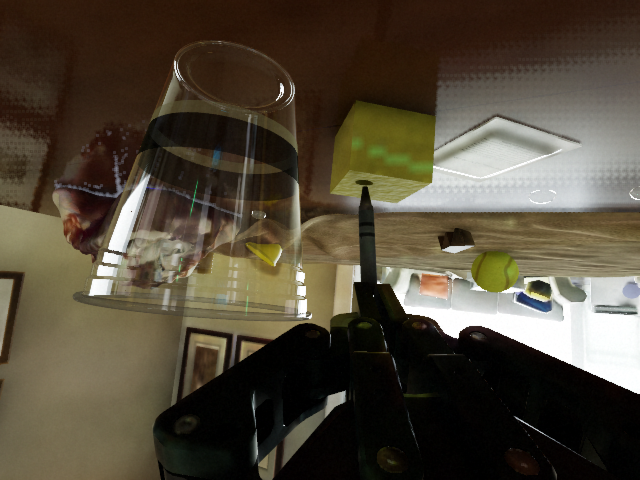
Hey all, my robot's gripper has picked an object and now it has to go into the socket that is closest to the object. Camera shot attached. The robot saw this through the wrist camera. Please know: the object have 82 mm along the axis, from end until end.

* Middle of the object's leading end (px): [365, 186]
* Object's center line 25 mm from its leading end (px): [366, 230]
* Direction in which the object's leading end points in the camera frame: [0.00, -0.95, 0.30]
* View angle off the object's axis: 64°
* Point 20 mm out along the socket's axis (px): [361, 218]
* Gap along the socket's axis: 0.0024 m
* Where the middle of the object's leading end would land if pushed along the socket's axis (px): [365, 181]
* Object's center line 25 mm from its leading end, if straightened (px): [361, 231]
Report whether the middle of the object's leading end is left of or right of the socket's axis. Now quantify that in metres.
0.0006 m right
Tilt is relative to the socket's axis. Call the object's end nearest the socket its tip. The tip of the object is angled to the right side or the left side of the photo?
It is angled to the left side.
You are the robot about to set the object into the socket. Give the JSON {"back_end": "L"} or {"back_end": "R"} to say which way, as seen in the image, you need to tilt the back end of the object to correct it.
{"back_end": "L"}
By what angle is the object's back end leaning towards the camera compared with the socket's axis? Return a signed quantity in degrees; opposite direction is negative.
+8
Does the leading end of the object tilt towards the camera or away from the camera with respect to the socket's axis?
Away
